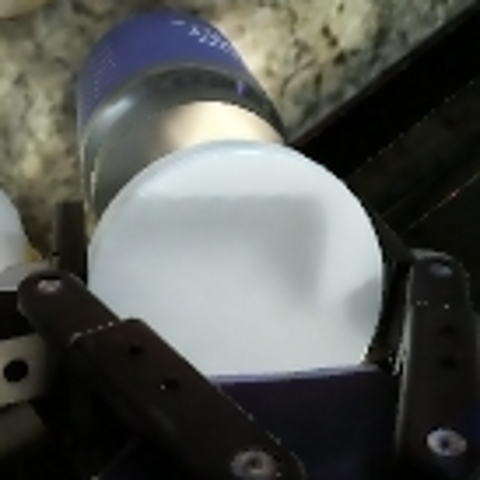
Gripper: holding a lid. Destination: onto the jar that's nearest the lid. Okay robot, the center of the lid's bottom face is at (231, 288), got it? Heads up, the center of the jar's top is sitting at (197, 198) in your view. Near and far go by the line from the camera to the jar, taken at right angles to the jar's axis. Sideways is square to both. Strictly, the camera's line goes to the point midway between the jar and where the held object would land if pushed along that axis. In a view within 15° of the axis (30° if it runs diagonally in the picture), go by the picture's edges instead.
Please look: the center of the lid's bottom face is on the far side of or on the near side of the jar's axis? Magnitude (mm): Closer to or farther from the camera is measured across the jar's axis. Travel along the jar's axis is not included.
Near side, 4.0 mm
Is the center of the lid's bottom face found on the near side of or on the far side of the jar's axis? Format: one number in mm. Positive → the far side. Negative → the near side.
-4.0
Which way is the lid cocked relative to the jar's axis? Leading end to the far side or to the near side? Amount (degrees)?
Far side, 19 deg
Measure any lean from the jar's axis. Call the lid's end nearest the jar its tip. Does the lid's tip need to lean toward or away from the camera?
It needs to lean toward the camera.
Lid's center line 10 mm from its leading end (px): (241, 303)
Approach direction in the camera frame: [-0.11, -0.50, 0.86]
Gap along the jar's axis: 45.1 mm
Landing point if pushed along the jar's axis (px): (192, 187)
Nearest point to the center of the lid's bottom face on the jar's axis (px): (236, 301)
